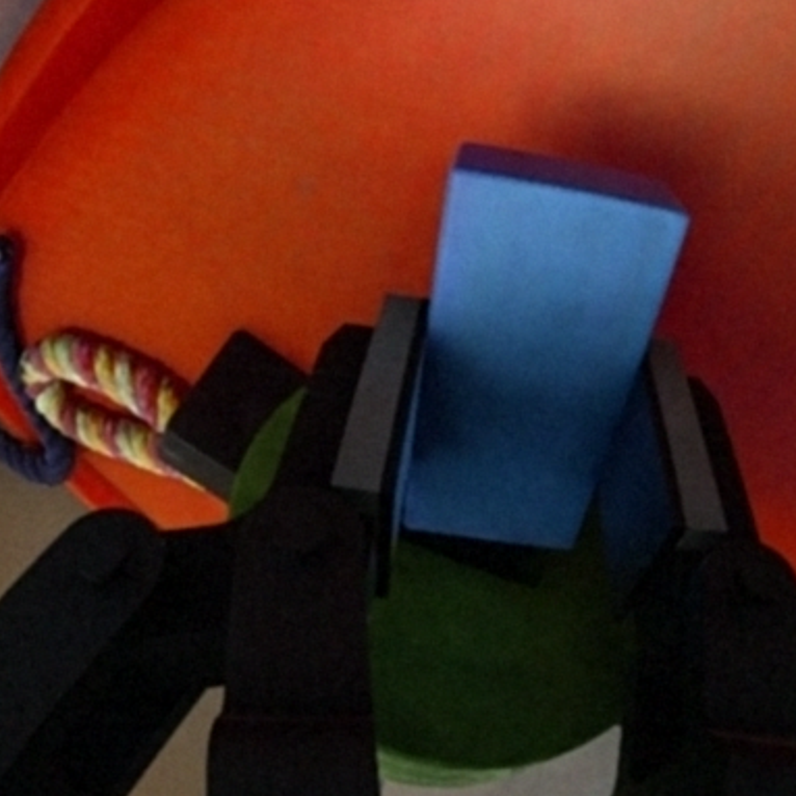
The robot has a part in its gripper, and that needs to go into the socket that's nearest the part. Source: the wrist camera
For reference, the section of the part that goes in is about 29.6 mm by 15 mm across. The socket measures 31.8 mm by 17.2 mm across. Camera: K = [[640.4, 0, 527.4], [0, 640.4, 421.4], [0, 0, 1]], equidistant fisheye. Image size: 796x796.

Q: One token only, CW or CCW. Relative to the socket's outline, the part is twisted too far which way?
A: CCW

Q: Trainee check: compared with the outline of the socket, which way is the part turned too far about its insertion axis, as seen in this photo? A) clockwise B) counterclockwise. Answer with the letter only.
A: B

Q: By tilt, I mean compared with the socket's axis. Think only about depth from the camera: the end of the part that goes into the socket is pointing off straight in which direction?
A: Toward the camera

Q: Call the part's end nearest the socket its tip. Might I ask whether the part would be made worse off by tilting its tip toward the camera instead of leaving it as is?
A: Yes

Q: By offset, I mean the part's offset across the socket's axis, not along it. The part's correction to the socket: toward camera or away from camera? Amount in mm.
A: Away from camera, 1.8 mm.

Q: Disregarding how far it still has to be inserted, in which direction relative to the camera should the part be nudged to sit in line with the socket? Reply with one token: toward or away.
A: away

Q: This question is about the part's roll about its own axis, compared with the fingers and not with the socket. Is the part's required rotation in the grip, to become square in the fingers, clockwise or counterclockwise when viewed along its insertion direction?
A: Counterclockwise

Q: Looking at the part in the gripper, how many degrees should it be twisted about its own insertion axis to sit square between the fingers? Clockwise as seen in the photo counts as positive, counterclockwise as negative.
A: -2°

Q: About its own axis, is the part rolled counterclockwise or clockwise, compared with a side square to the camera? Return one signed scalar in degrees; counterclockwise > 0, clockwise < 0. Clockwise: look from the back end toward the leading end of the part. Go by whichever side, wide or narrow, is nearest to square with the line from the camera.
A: 7

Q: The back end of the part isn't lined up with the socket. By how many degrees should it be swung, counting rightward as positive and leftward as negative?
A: +8°

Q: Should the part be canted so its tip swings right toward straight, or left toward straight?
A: Left

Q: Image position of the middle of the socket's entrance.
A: (471, 523)

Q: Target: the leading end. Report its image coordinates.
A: (488, 511)

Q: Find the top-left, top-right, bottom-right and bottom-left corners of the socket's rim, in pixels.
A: (409, 460), (557, 516), (538, 590), (378, 530)

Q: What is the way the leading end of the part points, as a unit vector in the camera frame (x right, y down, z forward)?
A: [-0.20, 0.78, 0.59]

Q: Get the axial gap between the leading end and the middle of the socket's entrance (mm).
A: 9.5 mm

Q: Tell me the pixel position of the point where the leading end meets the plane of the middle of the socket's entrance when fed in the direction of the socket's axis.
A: (477, 535)
